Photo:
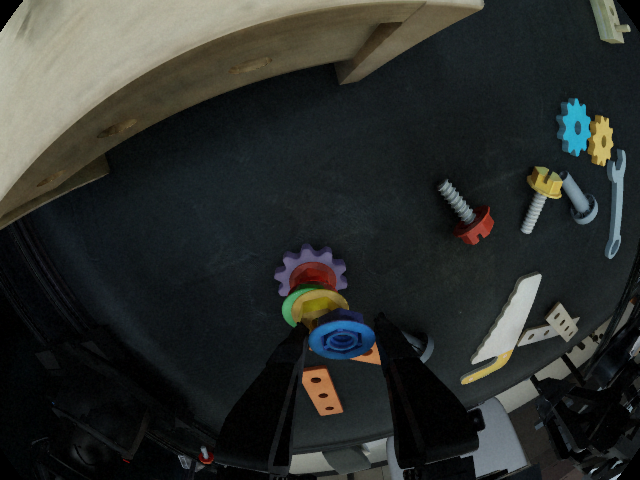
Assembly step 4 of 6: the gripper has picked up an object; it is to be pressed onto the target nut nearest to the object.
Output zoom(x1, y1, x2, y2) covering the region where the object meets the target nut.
zoom(290, 250, 450, 410)
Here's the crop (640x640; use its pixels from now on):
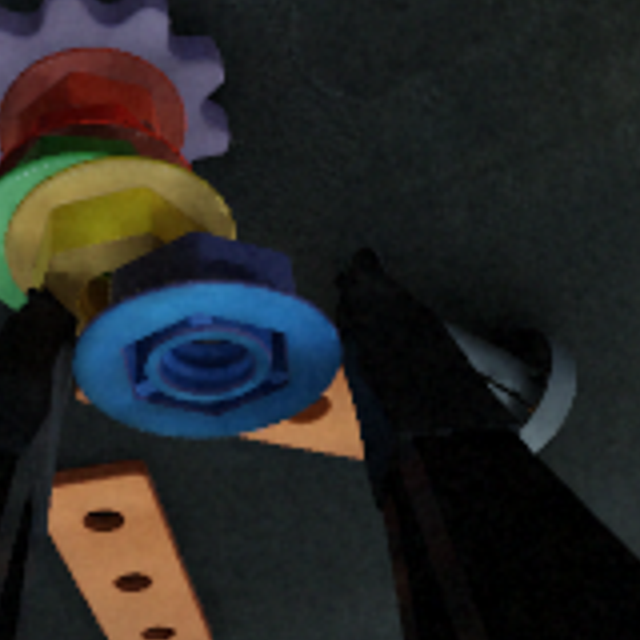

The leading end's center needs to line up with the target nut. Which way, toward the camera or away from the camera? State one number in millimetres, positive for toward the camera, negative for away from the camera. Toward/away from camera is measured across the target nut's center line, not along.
-2.9

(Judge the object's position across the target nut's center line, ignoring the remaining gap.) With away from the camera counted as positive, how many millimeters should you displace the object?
2.9 mm

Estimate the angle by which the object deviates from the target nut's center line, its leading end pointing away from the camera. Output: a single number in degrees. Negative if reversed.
-6.1

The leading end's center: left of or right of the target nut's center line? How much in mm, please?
11.1 mm right
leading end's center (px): (204, 296)
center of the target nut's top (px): (123, 302)
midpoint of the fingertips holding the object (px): (206, 283)
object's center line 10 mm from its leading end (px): (207, 354)
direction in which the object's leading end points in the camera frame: [0.02, -0.54, 0.84]
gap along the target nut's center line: 3.2 mm
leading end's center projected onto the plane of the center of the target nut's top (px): (202, 279)
